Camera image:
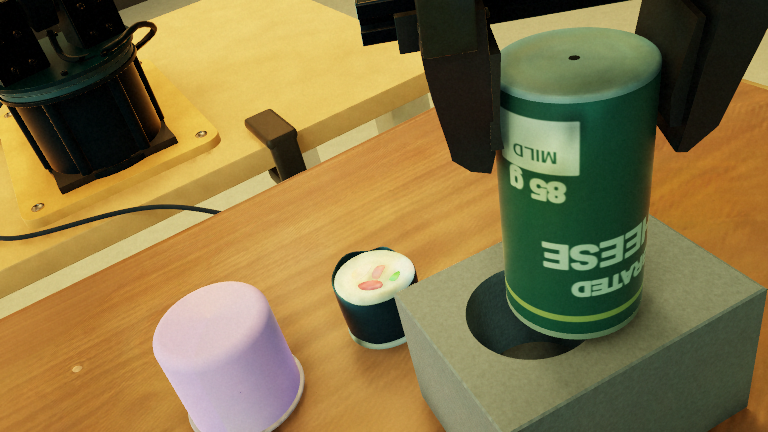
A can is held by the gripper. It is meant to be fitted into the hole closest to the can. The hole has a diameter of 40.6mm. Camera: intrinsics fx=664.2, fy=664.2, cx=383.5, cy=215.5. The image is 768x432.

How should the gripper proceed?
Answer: Swing the can's top 3° left, pivoting on its bottom. Shift the can 13 mm left and 4 mm closer to the camera. Then guide it straight in.
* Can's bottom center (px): [572, 292]
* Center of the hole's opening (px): [530, 308]
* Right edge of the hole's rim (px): [599, 305]
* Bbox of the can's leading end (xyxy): [506, 250, 641, 341]
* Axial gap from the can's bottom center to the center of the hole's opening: 2 mm
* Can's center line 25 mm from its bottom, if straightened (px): [568, 229]
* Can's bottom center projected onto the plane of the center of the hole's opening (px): [572, 297]
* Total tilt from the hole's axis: 3°
